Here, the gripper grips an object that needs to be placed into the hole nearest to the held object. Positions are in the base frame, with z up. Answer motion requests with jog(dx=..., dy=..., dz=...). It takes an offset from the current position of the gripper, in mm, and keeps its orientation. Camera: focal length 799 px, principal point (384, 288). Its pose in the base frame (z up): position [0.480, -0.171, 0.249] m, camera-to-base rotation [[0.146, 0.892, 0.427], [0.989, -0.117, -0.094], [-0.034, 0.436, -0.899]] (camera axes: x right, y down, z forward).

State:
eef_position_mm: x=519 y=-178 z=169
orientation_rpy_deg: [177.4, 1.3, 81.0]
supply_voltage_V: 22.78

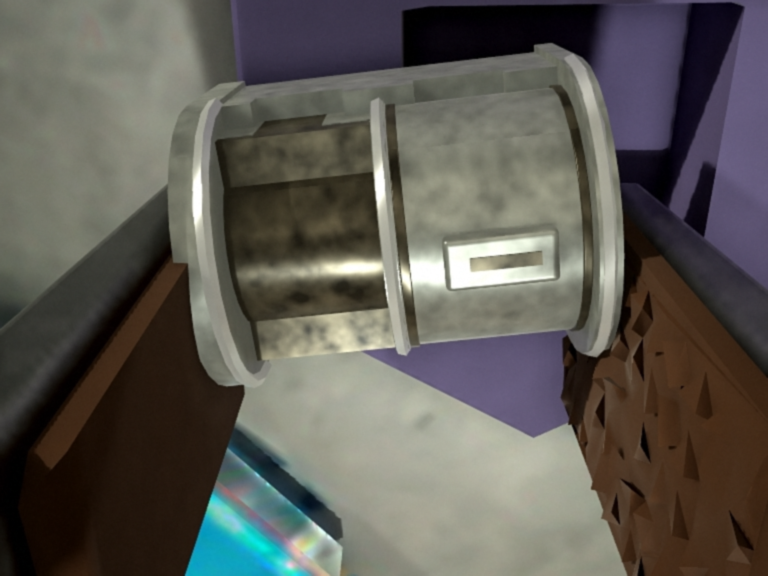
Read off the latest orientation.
[177.4, 1.3, 81.0]
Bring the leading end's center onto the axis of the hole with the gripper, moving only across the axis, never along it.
jog(dx=-2, dy=20, dz=0)
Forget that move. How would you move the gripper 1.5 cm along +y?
jog(dx=0, dy=15, dz=0)
